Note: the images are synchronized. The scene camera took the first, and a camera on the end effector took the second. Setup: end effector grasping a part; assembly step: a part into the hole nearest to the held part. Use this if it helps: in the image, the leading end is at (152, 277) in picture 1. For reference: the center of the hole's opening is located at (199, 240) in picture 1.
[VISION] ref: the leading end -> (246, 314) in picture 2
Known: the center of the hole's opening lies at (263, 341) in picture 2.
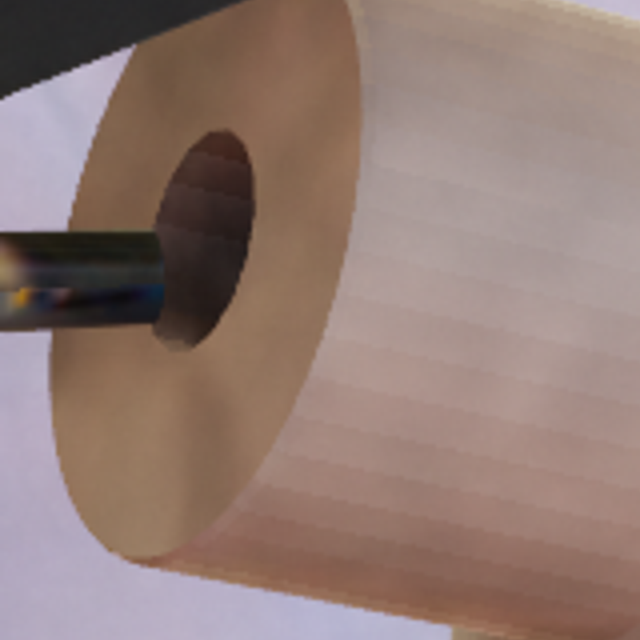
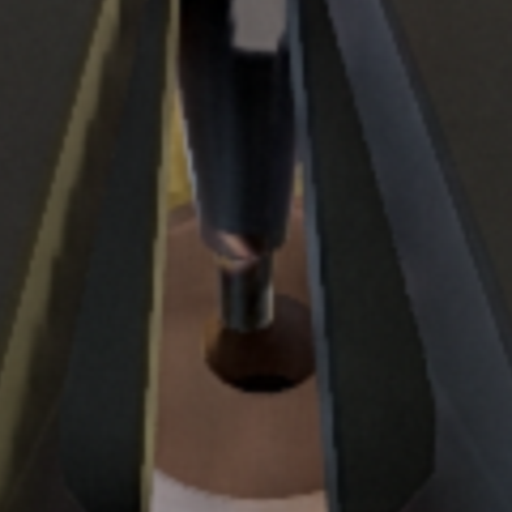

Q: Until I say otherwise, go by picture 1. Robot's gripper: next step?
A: Tilt the part's rear end 13° up in the image and 9° toward the camera, pivoting on its leading end. Move the part 3 mm up in the image. Then slide it straight in.
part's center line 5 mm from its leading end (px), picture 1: (66, 278)
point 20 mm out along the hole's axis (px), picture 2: (262, 238)
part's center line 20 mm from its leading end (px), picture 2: (243, 164)
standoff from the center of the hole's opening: 3 mm
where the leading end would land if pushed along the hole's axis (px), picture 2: (246, 326)
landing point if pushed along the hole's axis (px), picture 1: (192, 286)
